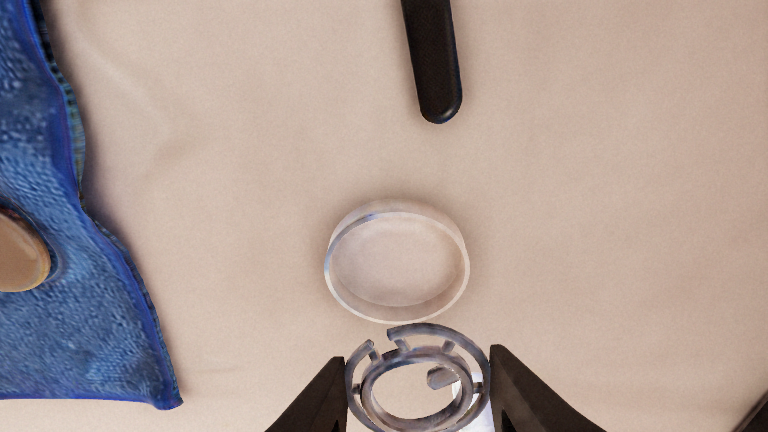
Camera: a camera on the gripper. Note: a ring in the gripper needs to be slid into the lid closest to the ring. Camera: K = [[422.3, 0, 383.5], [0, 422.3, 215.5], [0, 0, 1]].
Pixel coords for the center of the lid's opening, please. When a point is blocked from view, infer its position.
[396, 273]

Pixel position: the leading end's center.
[414, 381]

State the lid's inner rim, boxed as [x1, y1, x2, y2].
[329, 216, 465, 321]

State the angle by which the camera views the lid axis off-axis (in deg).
40

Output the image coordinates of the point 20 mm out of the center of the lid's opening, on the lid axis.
[397, 319]

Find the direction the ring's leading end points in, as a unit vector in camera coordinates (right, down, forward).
[0.03, -0.42, 0.91]

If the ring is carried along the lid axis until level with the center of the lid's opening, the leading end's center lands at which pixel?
[409, 285]

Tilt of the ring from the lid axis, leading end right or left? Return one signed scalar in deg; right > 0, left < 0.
1

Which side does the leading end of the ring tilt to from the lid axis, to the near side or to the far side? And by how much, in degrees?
8° to the far side

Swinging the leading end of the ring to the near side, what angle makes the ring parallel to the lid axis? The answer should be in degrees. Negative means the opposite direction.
8

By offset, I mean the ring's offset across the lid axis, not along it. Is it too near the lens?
No

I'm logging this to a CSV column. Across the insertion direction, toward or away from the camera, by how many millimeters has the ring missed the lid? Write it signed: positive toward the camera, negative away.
-5.2

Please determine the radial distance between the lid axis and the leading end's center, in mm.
6.7
